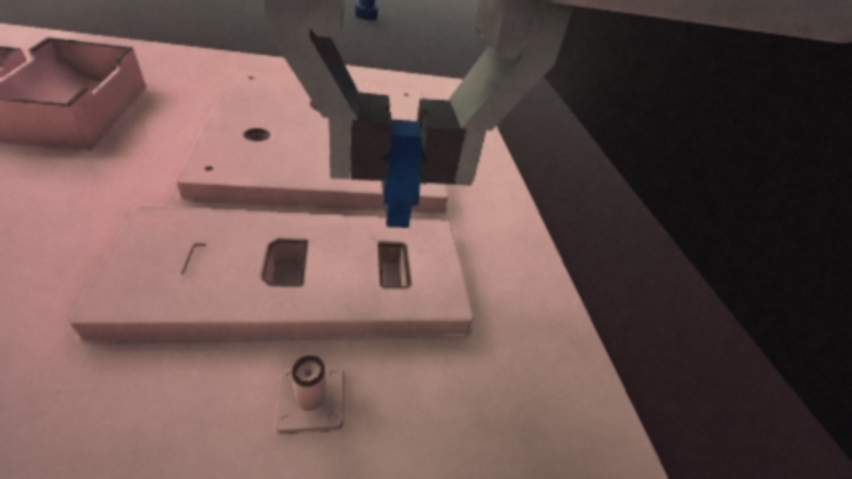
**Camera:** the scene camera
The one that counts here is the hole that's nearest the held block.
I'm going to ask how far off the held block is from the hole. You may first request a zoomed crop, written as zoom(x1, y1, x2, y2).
zoom(230, 110, 490, 370)
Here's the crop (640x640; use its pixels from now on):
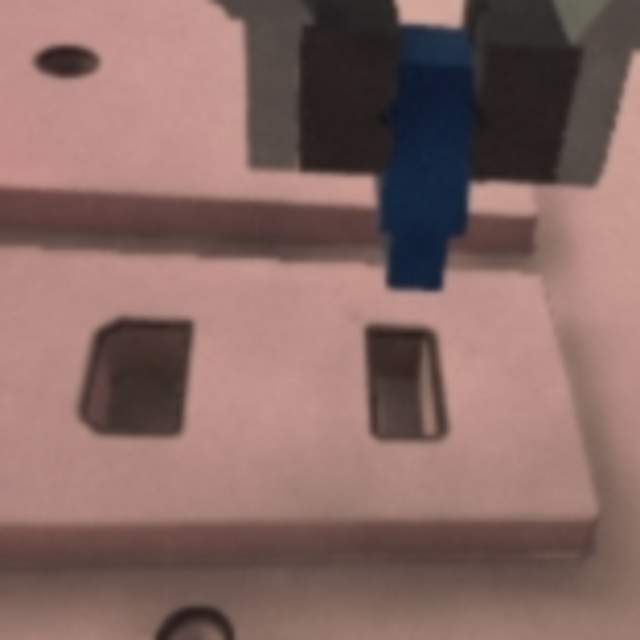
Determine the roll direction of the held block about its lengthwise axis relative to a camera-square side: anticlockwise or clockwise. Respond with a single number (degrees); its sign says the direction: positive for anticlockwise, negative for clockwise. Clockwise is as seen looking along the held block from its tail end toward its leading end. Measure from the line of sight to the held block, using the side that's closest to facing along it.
+8
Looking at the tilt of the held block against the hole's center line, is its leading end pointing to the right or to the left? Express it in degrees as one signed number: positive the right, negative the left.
+2
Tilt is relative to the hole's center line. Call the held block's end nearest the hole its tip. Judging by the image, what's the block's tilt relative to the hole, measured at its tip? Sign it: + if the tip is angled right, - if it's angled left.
2°
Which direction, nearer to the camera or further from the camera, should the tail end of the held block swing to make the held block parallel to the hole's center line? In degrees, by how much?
Nearer, 4°
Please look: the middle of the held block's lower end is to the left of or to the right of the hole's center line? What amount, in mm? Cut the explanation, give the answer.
Left, 2.1 mm
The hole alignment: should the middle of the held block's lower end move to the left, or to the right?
Right
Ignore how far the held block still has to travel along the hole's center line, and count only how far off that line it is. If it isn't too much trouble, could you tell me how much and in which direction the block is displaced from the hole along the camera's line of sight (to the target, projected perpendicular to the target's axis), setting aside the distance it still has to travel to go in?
6.2 mm toward the camera
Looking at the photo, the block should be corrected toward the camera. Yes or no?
No
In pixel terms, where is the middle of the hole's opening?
(404, 379)
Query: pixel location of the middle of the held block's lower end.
(408, 245)
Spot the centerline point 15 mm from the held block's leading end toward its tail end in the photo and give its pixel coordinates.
(419, 135)
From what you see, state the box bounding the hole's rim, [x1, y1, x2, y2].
[371, 330, 439, 433]
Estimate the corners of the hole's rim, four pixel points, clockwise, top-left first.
(371, 330), (427, 332), (439, 433), (378, 433)
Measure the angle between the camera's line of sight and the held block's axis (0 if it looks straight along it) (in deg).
55°
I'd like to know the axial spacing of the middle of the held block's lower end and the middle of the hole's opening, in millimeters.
30.2 mm
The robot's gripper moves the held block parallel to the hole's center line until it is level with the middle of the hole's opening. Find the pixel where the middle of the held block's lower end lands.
(384, 409)
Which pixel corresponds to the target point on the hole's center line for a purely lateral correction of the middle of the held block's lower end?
(430, 217)
